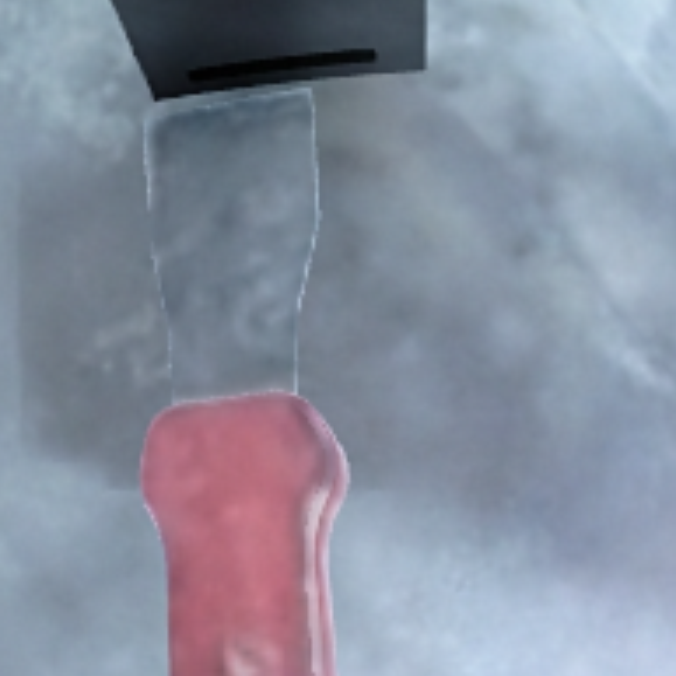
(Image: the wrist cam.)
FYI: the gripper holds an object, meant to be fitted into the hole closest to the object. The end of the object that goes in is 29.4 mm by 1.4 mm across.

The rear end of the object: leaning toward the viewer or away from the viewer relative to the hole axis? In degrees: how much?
away, 3°
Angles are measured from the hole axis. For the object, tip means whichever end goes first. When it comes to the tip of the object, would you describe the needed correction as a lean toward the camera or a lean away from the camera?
Away
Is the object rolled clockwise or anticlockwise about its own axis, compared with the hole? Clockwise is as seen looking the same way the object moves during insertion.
anticlockwise
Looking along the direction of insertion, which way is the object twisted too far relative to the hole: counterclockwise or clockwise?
counterclockwise
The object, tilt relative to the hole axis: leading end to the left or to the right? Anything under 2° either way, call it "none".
none
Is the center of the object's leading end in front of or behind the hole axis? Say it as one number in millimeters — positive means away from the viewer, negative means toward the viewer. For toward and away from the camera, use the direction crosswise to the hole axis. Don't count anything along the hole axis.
5.8
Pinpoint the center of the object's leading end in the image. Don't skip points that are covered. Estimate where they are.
[225, 102]
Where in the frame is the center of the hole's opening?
[281, 64]
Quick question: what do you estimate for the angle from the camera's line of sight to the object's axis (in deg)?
51°
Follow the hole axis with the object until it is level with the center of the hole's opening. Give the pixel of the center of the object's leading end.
[225, 89]
